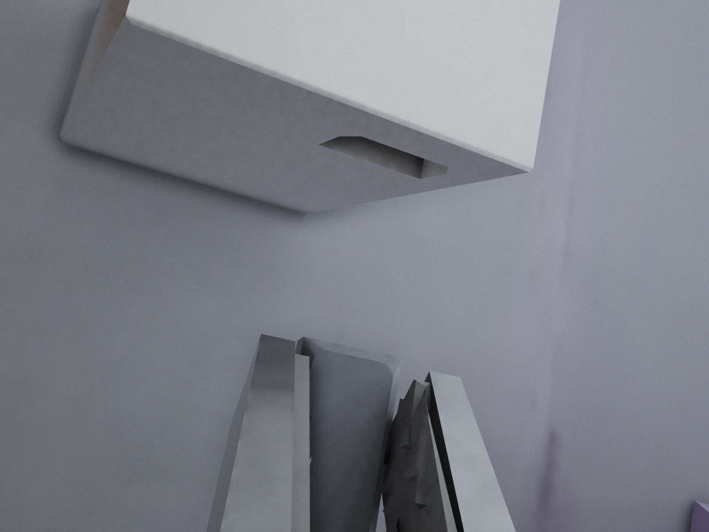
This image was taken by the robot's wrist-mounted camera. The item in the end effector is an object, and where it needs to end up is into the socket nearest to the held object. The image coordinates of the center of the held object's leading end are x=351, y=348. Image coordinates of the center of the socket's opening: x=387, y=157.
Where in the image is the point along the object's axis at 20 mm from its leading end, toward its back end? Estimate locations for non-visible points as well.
x=323, y=503
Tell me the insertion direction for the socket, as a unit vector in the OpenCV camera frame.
[0.20, -0.96, 0.20]
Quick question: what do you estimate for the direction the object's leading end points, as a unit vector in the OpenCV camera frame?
[0.17, -0.93, 0.34]
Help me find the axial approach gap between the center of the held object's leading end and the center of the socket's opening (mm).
27.2 mm
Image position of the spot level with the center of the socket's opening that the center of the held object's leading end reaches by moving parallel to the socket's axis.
x=389, y=161
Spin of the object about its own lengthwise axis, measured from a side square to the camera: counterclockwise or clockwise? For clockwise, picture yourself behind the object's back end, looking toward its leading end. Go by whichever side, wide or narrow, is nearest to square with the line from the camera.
clockwise
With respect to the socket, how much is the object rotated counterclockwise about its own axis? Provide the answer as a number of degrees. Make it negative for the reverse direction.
14
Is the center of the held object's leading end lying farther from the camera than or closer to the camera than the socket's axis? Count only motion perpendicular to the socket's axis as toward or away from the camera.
farther
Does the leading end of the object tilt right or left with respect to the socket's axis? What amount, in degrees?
left, 1°
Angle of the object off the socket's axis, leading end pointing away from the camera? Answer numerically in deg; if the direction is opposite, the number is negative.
8
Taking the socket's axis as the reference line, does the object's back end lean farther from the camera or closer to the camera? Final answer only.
closer
